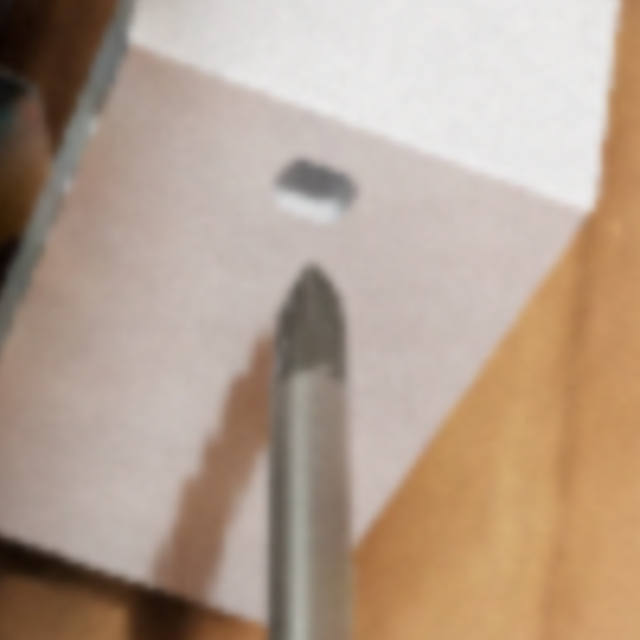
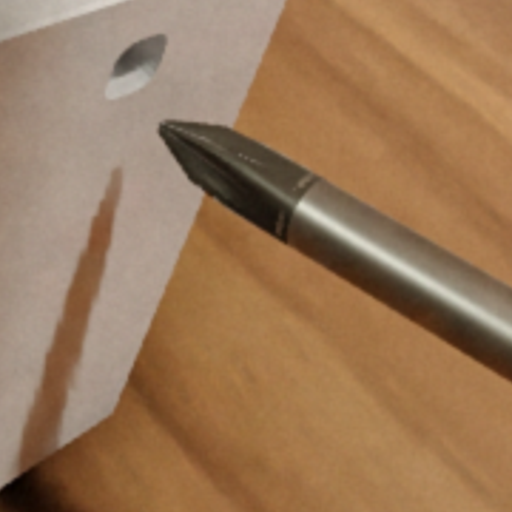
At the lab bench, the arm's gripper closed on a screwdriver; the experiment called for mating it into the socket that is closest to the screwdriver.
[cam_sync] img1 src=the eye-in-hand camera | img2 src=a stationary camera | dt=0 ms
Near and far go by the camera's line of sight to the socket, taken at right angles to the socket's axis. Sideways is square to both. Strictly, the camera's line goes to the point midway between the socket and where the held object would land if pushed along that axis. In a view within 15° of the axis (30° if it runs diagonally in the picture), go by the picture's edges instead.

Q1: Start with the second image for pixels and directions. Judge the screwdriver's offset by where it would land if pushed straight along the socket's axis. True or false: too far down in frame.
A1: True
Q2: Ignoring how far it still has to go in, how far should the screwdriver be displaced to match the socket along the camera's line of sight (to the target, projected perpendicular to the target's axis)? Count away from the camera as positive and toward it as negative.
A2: -4.7 mm
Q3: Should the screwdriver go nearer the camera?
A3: Yes
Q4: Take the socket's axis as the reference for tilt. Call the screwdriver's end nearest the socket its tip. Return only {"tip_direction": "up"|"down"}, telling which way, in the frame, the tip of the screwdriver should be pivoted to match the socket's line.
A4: {"tip_direction": "up"}
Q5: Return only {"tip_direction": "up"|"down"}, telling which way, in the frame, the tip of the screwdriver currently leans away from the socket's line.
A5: {"tip_direction": "down"}
